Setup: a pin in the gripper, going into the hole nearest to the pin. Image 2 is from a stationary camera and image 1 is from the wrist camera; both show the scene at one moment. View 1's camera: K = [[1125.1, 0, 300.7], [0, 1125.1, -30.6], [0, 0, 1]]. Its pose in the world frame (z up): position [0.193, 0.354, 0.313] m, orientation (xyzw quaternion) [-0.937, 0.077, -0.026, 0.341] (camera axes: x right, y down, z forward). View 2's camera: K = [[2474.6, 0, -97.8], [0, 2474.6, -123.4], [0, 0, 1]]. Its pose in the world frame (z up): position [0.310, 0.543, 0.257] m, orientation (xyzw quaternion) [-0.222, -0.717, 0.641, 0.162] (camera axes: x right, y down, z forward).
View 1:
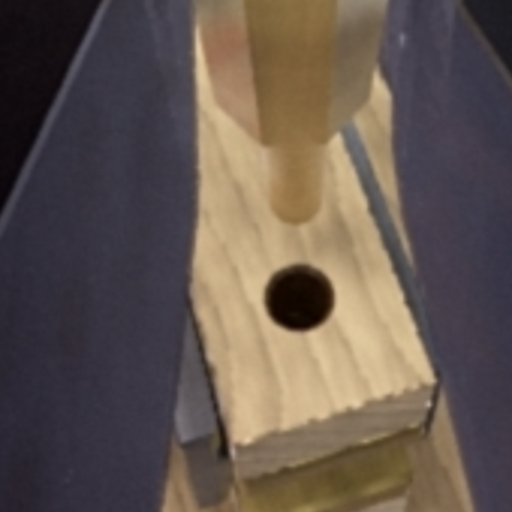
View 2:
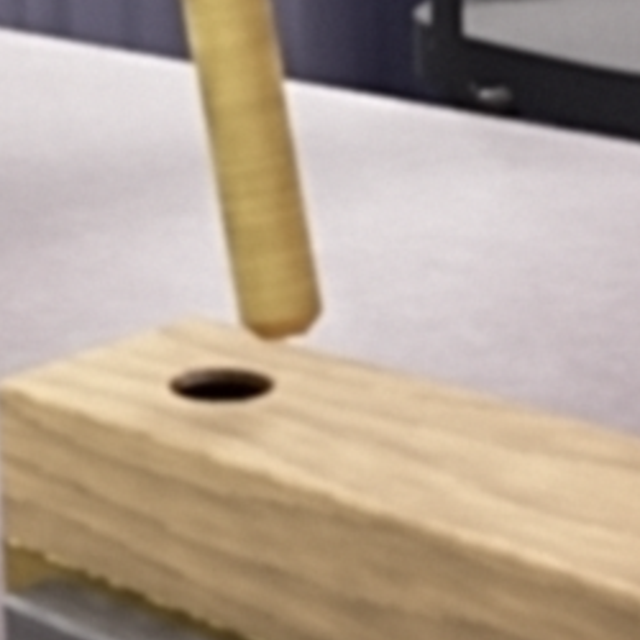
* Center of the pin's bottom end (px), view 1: [295, 200]
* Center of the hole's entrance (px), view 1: [299, 296]
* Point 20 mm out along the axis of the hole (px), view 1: [298, 208]
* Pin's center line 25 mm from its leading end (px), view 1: [293, 137]
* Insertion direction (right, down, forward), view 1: [0.00, 0.64, 0.77]
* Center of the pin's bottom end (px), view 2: [284, 337]
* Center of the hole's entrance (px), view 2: [221, 384]
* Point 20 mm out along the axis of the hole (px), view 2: [211, 117]
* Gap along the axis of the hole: 0.6 cm
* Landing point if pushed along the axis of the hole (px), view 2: [287, 418]
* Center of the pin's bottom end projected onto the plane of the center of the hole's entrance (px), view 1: [295, 225]

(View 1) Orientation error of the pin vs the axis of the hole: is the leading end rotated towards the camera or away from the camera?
Away

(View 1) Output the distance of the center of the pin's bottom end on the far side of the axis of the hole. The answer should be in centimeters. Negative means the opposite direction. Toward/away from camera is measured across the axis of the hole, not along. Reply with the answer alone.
0.9
